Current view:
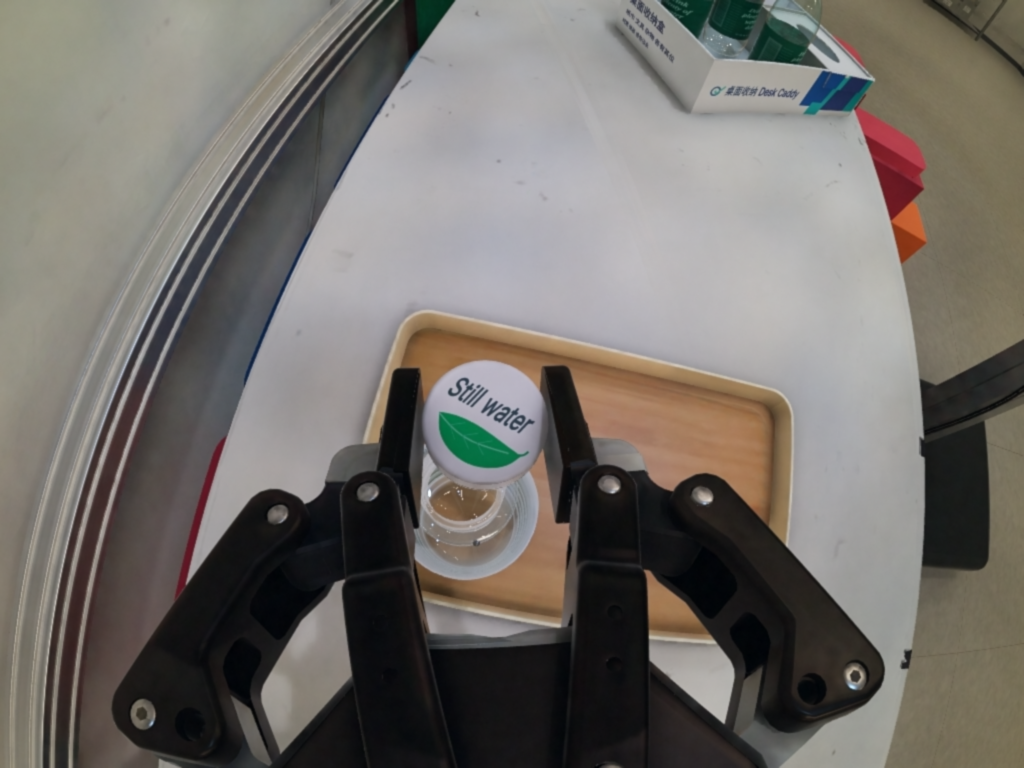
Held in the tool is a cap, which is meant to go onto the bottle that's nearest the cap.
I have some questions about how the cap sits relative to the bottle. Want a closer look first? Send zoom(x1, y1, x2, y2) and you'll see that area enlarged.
zoom(340, 290, 640, 590)
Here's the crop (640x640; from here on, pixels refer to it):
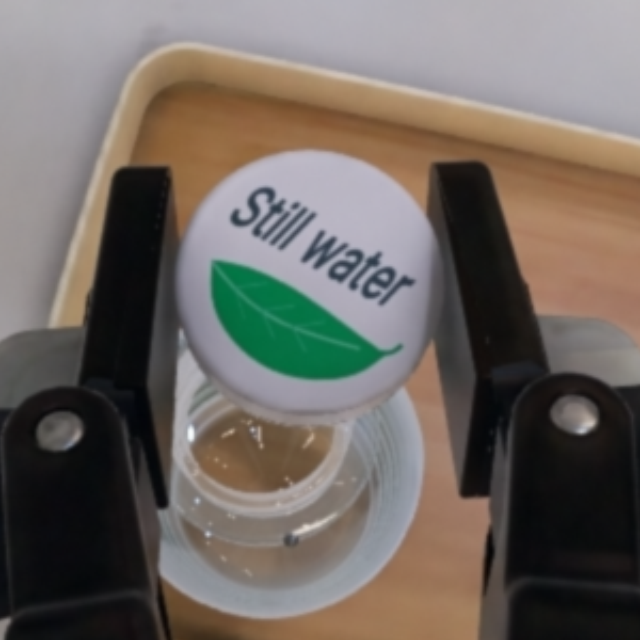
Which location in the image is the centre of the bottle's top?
(257, 411)
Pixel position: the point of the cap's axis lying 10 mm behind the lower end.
(308, 286)
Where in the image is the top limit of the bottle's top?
(259, 317)
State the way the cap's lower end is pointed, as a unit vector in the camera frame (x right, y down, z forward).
[-0.07, 0.27, 0.96]
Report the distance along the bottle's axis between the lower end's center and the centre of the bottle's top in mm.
Hard to tell when looking along the axis: probably 0 to 8 mm. A side view would settle it.
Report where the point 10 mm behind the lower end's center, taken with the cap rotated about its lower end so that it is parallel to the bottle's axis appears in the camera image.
(309, 281)
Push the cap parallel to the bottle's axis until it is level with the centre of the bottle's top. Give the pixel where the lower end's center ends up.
(306, 311)
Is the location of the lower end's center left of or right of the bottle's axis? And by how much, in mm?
6.3 mm right
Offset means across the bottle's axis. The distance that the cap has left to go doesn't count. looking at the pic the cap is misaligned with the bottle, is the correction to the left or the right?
to the left
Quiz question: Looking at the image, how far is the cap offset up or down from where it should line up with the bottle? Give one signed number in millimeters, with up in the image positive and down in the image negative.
+13.8 mm
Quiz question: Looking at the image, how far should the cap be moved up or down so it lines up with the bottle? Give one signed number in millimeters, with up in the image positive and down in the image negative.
-13.8 mm
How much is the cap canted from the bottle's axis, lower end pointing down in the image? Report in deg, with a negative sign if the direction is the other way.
-3.9
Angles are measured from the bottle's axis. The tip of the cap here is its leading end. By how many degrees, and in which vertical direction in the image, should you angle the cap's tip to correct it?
3.9° down
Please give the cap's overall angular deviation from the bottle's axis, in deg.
3.9
